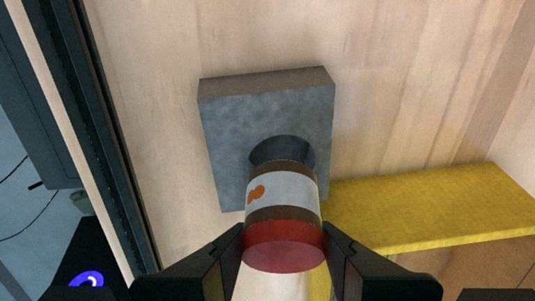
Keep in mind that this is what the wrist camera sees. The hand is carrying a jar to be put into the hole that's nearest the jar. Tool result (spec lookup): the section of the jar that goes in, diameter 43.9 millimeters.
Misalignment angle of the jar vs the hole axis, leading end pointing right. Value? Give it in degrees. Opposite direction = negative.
10
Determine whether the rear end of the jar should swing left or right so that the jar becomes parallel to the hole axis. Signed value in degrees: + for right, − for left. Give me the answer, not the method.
10
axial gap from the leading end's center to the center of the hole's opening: 7.8 mm
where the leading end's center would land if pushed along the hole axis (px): (280, 171)
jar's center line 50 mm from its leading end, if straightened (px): (296, 243)
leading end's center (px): (281, 179)
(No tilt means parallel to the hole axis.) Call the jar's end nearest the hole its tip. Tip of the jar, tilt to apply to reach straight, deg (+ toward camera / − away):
-11°
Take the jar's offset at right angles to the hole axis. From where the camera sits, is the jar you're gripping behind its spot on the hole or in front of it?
Behind
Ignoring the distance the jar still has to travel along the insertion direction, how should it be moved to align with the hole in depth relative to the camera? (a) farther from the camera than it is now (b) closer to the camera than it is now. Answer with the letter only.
b
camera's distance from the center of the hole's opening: 20.9 cm
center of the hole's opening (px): (281, 163)
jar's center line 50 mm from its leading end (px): (282, 255)
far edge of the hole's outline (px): (287, 187)
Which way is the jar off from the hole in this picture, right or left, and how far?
Left, 2.1 mm
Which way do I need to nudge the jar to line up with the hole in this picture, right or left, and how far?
Right, 2.1 mm
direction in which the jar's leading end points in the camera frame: [0.02, -0.76, 0.65]
